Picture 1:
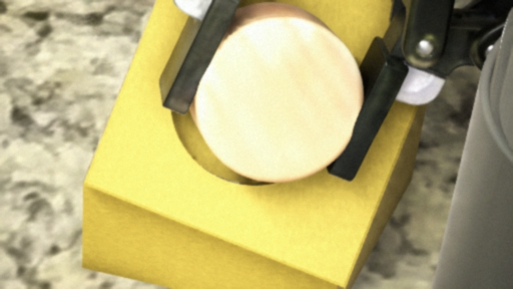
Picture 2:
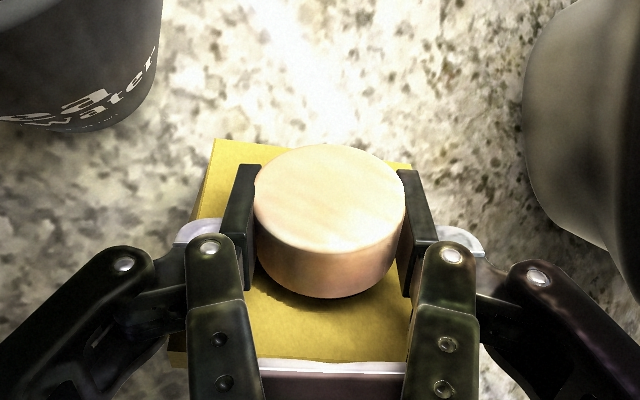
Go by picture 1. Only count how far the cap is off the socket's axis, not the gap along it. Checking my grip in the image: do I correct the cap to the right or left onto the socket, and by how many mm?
Left, 3 mm

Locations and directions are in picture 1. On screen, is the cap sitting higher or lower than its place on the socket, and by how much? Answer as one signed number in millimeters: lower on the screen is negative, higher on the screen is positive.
+5 mm

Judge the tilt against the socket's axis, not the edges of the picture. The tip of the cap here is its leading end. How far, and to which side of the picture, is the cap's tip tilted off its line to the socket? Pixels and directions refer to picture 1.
4° to the left

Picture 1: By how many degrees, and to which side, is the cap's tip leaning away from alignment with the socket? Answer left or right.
4 degrees, left

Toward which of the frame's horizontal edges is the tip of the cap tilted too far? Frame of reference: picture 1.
Toward the top edge

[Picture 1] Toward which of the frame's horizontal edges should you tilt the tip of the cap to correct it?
Toward the bottom edge

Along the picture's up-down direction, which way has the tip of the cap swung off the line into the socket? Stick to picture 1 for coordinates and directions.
Upward
